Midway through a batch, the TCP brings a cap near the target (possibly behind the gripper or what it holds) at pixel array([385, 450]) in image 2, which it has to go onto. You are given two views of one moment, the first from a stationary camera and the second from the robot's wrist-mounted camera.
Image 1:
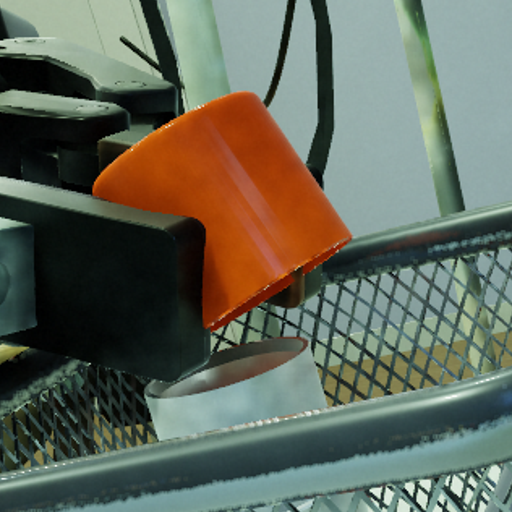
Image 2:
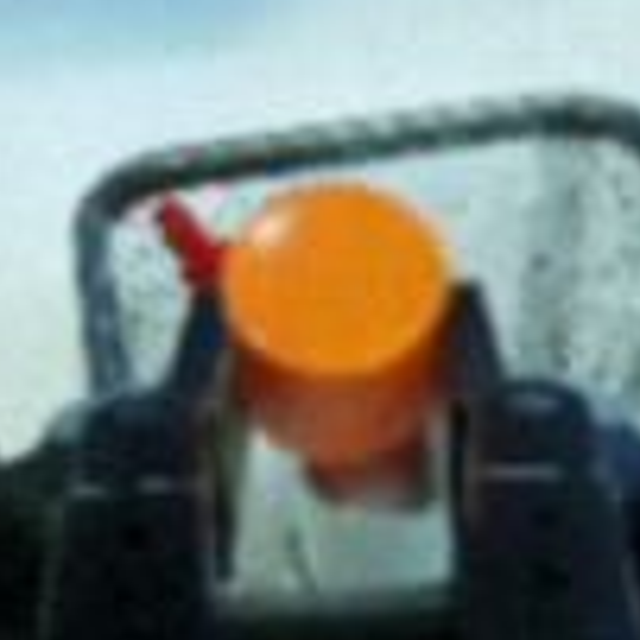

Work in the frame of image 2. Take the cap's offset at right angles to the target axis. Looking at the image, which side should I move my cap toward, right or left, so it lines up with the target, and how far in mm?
Right, 5.9 mm
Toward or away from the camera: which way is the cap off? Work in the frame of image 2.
Away from the camera
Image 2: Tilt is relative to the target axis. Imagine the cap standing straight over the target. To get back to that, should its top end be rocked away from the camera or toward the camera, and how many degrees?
Away from the camera, 21 degrees.
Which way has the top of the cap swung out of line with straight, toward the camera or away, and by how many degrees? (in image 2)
Toward the camera, 21°
